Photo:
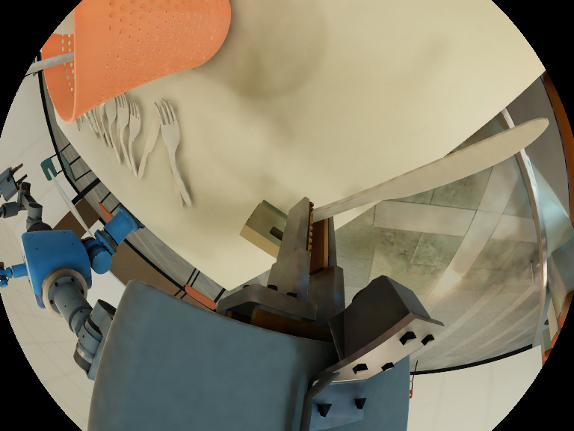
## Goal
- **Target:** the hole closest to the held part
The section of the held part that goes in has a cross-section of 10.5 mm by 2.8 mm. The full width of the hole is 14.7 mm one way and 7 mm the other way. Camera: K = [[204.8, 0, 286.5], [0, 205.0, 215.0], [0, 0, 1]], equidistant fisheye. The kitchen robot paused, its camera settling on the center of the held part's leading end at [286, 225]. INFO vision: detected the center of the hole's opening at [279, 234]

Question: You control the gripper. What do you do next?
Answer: Tilt the held part's tail end 9.0° to the left and 7.2° toward the top of the picture, pivoting on its leading end. Turn it 18.2° clockwise, as seen from its tail end. Shift the held part 2.7 mm to the left and 4.4 mm toward the bottom of the picture. Then push it straight in.

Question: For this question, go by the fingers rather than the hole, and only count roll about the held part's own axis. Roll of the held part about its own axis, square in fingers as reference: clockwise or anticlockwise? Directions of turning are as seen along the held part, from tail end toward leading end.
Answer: Anticlockwise
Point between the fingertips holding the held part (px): [311, 212]
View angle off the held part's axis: 31.2°
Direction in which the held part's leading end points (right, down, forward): [-0.49, 0.22, 0.84]
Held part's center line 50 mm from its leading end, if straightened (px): [319, 196]
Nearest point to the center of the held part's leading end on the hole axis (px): [283, 231]
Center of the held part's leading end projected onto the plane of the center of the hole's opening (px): [282, 229]
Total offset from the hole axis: 5.2 mm
